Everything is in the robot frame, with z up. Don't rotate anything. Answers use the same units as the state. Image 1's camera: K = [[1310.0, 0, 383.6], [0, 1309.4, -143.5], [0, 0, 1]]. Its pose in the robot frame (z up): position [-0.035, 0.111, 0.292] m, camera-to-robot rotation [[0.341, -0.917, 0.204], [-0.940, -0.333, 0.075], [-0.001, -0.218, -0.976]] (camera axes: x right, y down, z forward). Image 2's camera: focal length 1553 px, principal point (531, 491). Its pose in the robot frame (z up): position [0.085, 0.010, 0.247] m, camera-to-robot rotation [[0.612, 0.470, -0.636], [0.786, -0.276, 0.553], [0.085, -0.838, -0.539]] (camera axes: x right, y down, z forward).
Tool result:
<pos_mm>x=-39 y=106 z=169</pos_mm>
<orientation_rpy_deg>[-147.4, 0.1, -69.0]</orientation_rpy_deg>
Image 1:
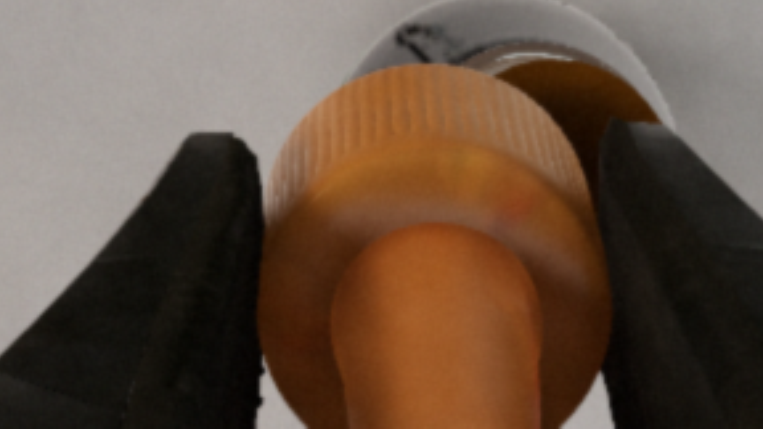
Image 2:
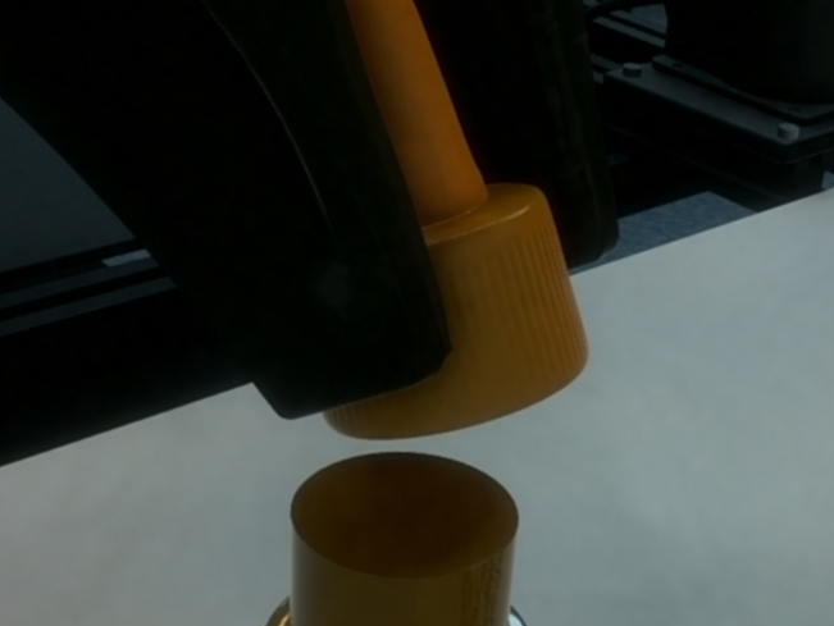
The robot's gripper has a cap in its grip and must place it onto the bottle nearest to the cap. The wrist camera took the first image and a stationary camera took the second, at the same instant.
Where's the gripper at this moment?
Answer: x=-39 y=106 z=169
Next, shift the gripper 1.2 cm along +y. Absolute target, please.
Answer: x=-39 y=118 z=169
